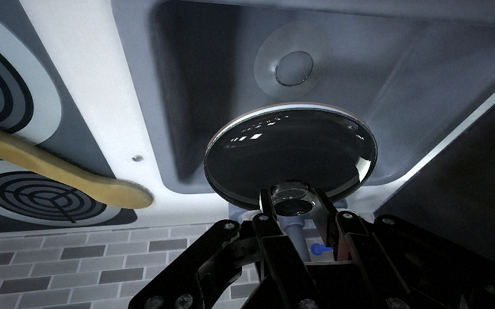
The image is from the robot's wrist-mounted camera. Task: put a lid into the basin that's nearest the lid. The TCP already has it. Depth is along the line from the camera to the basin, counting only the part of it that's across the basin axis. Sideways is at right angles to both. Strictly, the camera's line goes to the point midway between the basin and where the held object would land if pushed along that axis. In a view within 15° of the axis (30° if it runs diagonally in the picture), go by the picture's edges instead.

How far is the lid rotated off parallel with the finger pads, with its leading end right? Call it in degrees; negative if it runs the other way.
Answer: 1

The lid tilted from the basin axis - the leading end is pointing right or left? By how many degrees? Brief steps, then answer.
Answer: Leading end at [286, 165]
30 mm back along its center line: [291, 201]
If it were straight, that would be at [296, 200]
The difference has a component of 5.2 px left
At about 1.46 px/mm, that's 5.2 / 1.46 = 3.6 mm
Its tail end leans asin(3.6 / 30) = 7° that way, so its leading end points right
=> 7° right

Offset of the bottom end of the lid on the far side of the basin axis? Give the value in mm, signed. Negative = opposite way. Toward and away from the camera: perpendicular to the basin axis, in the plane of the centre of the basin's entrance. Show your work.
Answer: Leading end at [286, 165], basin at [321, 126]
Gap along the axis ≈ 21.3 mm
Pushed straight in, it lands at [280, 144]
Its miss has a component of 3.6 px away from the camera
Scale that way ≈ 0.81 px/mm
Offset = 3.6 / 0.81 = 4.4 mm
=> 4.4
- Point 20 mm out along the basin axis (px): [330, 145]
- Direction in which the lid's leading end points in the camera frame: [-0.01, -0.79, 0.61]
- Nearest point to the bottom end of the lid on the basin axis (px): [330, 146]
